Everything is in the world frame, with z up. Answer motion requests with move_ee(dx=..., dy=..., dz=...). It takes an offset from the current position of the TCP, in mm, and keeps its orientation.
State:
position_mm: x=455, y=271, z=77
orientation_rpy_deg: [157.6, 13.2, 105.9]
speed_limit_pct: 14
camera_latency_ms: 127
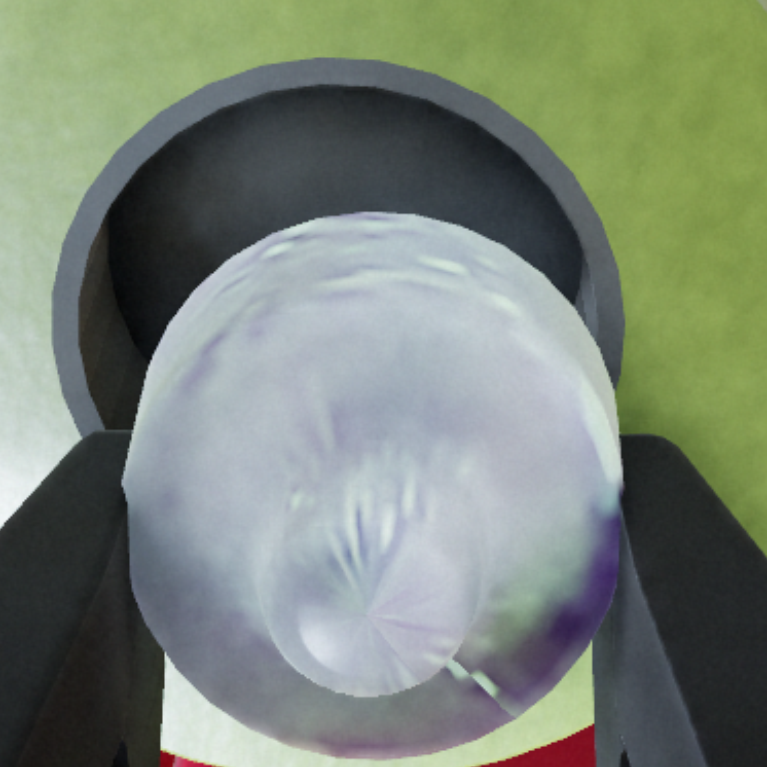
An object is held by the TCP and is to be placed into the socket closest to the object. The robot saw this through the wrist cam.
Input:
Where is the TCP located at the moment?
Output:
x=455, y=271, z=77

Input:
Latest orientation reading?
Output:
[157.6, 13.2, 105.9]
